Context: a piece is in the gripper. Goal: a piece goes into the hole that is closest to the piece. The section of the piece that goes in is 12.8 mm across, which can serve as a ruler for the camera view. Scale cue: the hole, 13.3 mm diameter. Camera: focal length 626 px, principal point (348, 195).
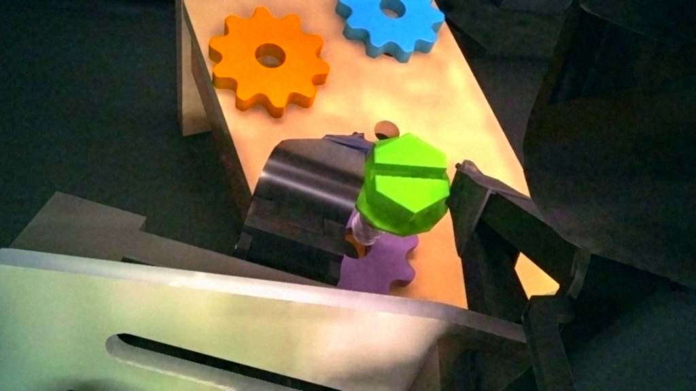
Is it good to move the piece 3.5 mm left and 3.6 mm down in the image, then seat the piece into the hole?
No. Swing the piece's top 4 degrees up in the image, pivoting on its lower end. Then make that move, and guide it straight in.
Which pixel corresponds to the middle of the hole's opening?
(355, 242)
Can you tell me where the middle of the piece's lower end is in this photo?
(365, 232)
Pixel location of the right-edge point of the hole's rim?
(371, 243)
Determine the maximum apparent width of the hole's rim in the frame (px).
34 px
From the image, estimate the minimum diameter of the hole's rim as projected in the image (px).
30 px
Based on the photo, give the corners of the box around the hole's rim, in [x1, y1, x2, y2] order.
[338, 226, 371, 258]
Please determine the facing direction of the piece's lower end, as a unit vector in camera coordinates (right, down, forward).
[-0.23, 0.36, 0.90]
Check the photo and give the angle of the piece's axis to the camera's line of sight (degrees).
24 degrees
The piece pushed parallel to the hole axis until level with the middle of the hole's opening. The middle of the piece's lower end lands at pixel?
(363, 234)
